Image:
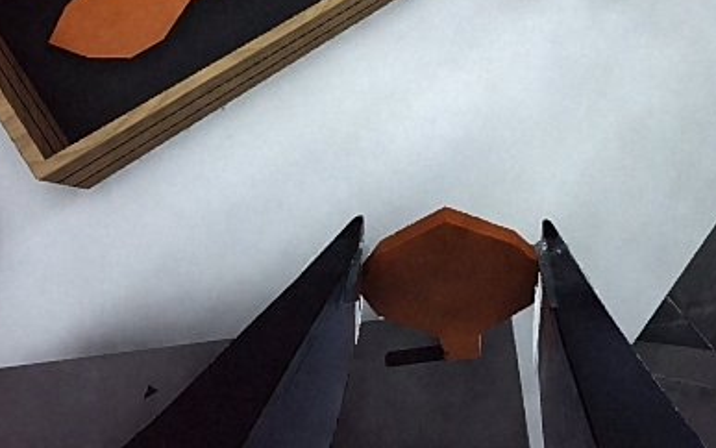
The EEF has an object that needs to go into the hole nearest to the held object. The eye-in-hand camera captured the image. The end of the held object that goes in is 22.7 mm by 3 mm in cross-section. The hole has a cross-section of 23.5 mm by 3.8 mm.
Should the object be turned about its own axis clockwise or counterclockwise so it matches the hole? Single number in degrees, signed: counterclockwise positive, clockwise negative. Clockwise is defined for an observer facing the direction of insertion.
3.2
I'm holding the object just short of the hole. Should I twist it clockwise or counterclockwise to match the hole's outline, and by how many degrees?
Counterclockwise, 3.2 degrees.
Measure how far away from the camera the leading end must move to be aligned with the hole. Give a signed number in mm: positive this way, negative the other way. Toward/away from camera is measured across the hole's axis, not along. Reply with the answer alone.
12.4
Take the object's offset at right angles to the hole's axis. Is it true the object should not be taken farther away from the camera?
No
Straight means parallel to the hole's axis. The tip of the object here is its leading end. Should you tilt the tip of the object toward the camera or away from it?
toward
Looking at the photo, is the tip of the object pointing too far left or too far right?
It's pointing too far right.
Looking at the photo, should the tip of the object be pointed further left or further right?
It should be pointed further left.
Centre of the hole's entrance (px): (432, 353)
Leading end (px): (462, 351)
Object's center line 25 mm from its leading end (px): (456, 304)
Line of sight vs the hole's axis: 28.6°
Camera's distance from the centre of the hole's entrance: 16.6 cm
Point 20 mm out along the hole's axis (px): (425, 306)
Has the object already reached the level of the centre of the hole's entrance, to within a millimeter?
No
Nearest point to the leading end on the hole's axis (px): (425, 304)
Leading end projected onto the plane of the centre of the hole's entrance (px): (466, 401)
